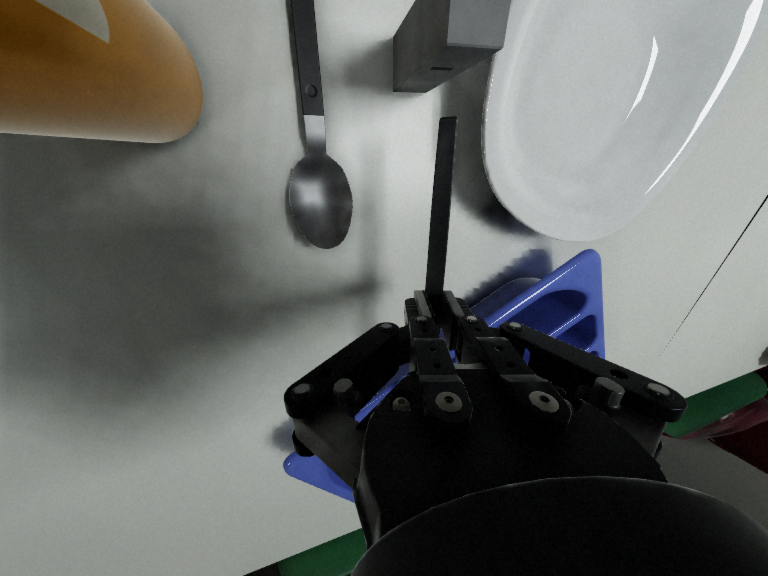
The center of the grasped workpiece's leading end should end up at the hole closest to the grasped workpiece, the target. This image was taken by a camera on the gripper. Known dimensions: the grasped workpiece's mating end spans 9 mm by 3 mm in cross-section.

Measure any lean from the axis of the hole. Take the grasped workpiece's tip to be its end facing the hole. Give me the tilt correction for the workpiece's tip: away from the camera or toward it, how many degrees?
Toward the camera, 3.8°
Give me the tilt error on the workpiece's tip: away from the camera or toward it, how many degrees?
Away from the camera, 3.8°
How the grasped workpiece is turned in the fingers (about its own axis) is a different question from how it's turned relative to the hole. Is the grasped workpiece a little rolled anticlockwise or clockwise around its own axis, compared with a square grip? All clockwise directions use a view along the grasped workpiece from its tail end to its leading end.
Anticlockwise
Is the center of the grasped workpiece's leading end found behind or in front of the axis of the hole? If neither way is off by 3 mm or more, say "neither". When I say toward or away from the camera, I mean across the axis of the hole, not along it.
neither
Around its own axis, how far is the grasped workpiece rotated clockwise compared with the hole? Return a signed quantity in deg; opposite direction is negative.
-30.3
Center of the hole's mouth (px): (442, 68)
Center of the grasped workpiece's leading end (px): (448, 116)
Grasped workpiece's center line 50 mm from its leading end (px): (439, 222)
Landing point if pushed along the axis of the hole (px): (453, 66)
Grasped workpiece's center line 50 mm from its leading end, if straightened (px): (439, 221)
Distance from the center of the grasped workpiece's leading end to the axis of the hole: 0.5 cm
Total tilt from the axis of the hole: 3.8°
